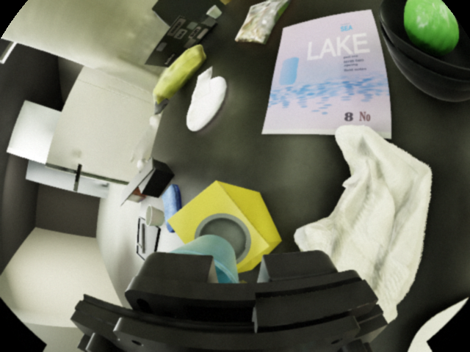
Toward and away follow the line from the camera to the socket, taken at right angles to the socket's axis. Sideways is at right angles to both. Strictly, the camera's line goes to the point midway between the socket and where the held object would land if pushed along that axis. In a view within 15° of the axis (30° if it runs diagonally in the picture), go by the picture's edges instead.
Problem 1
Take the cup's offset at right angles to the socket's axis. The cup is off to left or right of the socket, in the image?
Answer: Left

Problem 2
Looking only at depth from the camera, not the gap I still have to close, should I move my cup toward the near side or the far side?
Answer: Toward the near side.

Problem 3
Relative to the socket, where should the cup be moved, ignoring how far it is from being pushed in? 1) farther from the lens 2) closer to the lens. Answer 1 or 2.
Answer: 2

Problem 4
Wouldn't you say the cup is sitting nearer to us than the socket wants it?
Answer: No
